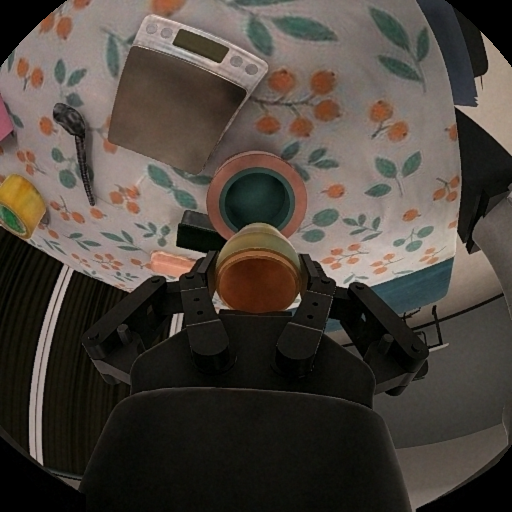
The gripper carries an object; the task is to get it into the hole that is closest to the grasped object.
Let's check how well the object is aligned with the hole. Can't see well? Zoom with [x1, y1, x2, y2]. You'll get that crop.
[150, 140, 370, 360]
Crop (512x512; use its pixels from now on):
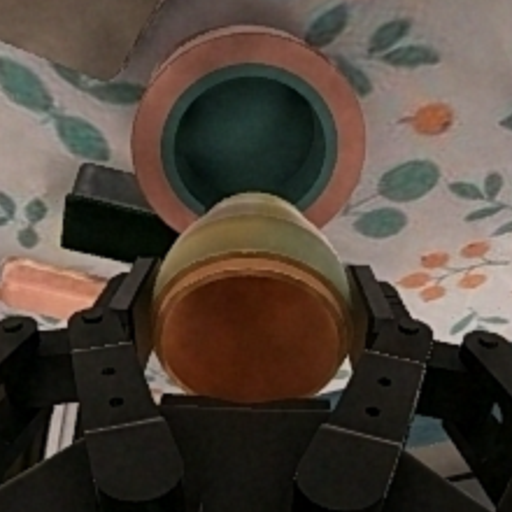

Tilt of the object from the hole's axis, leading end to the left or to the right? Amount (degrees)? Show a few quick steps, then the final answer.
Leading end at [254, 243]
50 mm back along its center line: [250, 335]
If it were straight, that would be at [267, 334]
The difference has a component of 16.9 px to the left
At about 3.67 px/mm, that's 16.9 / 3.67 = 4.6 mm
Its back end leans asin(4.6 / 50) = 5° that way, so its leading end points to the right
So: 5° right

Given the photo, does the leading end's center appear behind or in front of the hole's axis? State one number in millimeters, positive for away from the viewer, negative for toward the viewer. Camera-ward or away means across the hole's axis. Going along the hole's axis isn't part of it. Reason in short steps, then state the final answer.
Leading end at [254, 243], hole at [250, 151]
Gap along the axis ≈ 27.6 mm
Pushed straight in, it lands at [249, 209]
Its miss has a component of 57.7 px away from the viewer
Scale that way ≈ 2.36 px/mm
Offset = 57.7 / 2.36 = 24.4 mm
So: 24.4
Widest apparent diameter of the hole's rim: 152 px
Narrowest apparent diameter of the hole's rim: 142 px
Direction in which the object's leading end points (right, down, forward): [0.03, -0.54, 0.84]
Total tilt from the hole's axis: 5°
